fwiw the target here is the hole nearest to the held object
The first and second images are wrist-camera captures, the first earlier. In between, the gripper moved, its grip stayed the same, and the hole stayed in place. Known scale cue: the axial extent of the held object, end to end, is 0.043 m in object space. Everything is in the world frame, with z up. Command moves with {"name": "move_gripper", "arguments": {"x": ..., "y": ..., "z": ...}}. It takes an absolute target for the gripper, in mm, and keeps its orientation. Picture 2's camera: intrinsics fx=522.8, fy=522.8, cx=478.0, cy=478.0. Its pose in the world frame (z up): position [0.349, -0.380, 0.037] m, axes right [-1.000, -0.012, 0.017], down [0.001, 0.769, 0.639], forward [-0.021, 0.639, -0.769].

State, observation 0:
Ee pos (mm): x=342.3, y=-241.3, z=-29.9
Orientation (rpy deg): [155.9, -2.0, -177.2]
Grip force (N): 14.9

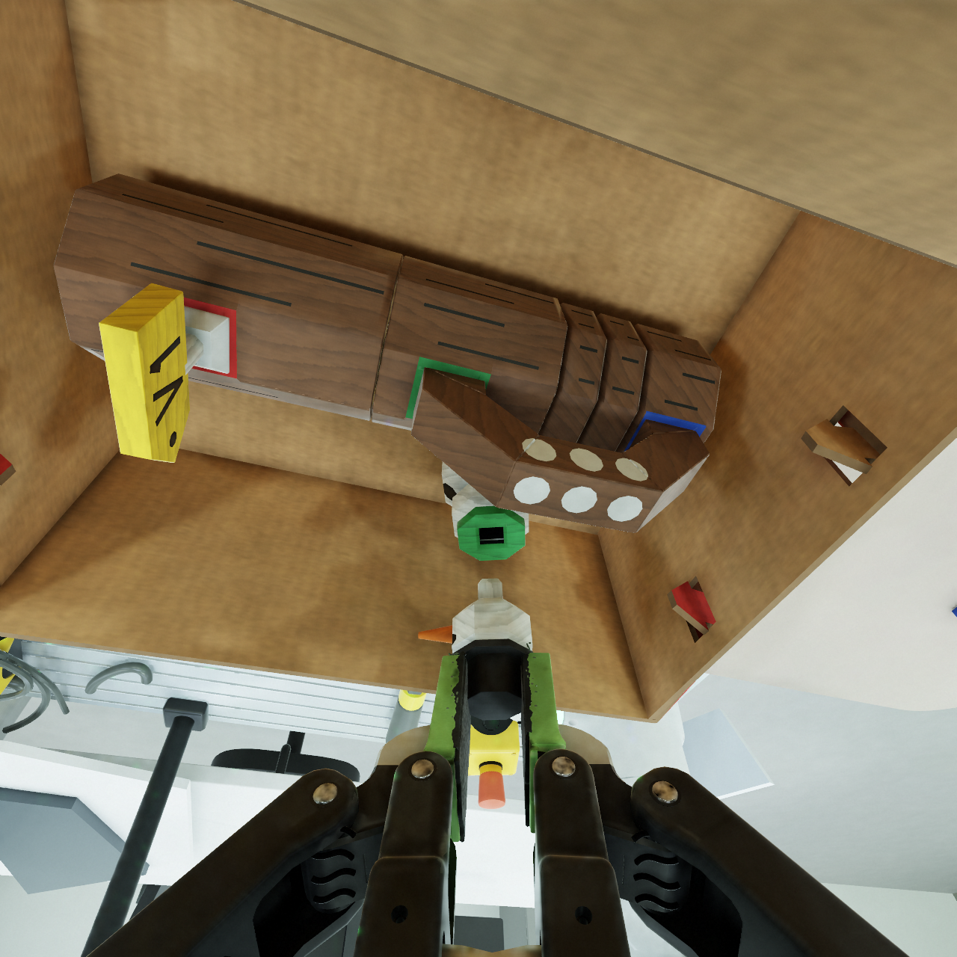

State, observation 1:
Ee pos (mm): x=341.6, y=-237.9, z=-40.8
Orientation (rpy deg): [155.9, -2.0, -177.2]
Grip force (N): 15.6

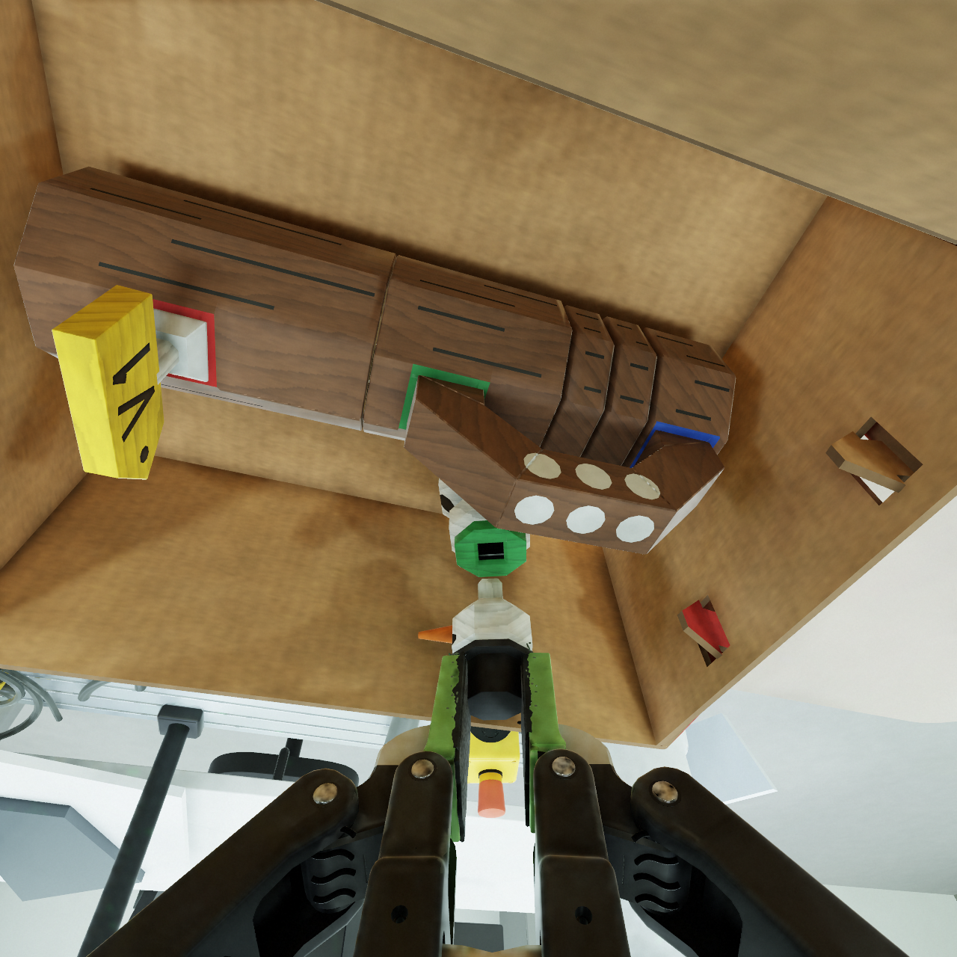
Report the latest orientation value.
[155.9, -2.0, -177.2]
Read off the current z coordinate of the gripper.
-40.8 mm
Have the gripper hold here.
{"name": "move_gripper", "arguments": {"x": 341.6, "y": -237.9, "z": -40.8}}
